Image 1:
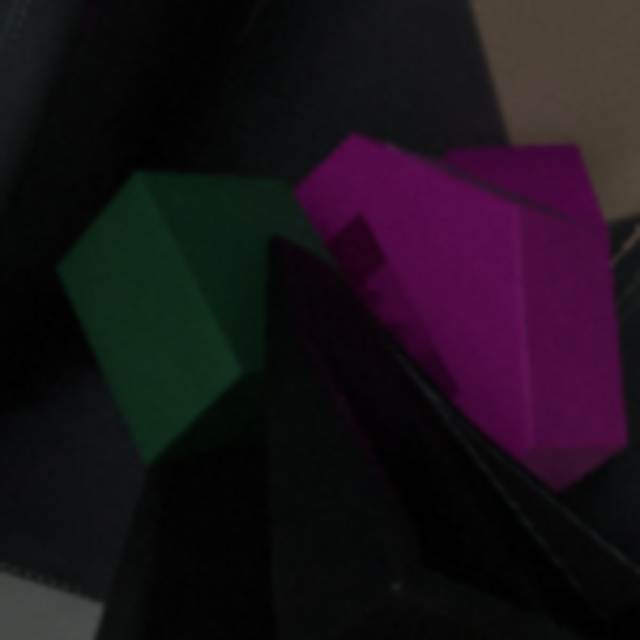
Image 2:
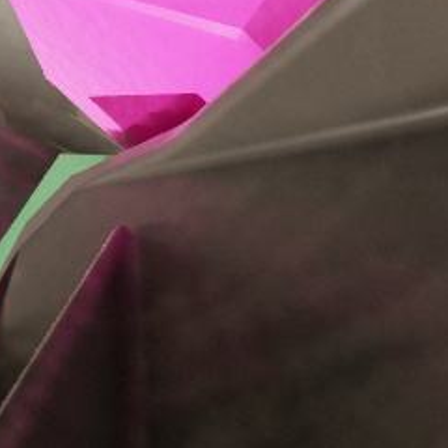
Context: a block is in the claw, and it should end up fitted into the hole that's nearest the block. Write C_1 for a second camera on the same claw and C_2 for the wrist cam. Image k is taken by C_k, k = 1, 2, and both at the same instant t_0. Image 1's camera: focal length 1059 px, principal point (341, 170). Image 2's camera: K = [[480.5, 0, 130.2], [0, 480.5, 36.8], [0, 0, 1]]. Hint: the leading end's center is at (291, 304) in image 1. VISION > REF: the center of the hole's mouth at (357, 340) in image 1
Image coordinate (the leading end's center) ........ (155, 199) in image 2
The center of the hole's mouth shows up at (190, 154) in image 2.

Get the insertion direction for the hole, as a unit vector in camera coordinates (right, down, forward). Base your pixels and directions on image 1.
[0.62, 0.18, 0.76]
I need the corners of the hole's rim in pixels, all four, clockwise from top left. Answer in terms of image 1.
(269, 295), (361, 211), (459, 391), (353, 475)
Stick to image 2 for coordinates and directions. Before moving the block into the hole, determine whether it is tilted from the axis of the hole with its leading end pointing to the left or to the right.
Left
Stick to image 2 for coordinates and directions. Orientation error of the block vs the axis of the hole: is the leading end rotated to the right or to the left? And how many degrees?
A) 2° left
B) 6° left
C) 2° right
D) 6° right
B
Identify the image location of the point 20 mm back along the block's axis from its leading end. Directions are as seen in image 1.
(214, 310)
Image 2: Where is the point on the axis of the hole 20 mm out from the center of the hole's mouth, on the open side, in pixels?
(107, 272)
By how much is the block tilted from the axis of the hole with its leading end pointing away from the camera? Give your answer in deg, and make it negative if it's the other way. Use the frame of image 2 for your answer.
4
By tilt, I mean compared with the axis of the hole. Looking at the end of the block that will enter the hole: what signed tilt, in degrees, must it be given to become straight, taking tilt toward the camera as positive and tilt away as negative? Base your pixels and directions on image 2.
4°
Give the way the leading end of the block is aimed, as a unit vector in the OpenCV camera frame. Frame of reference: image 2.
[0.51, -0.74, 0.43]
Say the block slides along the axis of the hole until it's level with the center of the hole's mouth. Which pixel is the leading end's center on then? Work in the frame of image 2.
(178, 166)
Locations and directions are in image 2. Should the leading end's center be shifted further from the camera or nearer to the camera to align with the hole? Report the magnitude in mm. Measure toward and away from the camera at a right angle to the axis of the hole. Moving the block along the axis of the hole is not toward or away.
11.8 mm nearer
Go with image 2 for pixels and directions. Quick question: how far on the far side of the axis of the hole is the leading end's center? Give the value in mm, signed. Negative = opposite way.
11.8
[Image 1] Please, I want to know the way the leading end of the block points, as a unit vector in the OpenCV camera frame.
[0.62, 0.05, 0.78]
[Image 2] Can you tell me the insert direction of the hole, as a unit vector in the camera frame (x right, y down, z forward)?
[0.61, -0.72, 0.35]
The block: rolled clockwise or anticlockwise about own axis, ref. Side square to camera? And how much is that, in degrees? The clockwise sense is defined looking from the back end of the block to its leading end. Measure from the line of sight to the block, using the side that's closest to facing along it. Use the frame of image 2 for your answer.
28° clockwise
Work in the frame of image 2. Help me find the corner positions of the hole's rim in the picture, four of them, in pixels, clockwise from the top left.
(87, 96), (196, 93), (348, 243), (186, 188)
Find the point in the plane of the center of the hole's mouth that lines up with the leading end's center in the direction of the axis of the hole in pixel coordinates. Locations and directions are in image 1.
(315, 307)
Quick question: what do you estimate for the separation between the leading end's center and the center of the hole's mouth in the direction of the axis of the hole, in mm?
6.8
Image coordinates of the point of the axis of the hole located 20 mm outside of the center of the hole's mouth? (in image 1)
(284, 333)
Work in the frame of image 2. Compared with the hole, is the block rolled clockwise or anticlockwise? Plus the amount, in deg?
0°
